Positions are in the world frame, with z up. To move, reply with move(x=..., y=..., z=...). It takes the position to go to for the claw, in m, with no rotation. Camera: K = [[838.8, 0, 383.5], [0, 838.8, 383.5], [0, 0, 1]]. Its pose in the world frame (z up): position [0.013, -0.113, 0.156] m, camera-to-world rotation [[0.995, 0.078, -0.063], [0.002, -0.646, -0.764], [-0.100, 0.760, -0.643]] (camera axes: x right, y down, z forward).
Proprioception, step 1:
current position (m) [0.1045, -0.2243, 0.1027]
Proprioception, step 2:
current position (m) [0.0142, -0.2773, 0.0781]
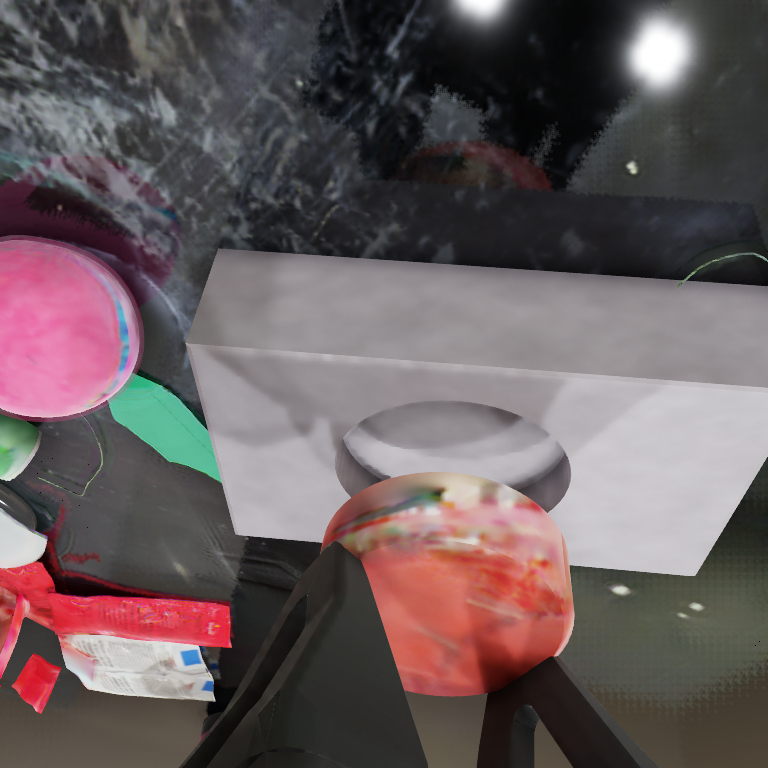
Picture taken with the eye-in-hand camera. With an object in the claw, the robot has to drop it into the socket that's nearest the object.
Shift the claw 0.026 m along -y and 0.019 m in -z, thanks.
move(x=0.0142, y=-0.3033, z=0.0591)
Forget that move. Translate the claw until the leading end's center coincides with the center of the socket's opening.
move(x=0.0147, y=-0.2777, z=0.0568)
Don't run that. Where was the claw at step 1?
[0.1045, -0.2243, 0.1027]
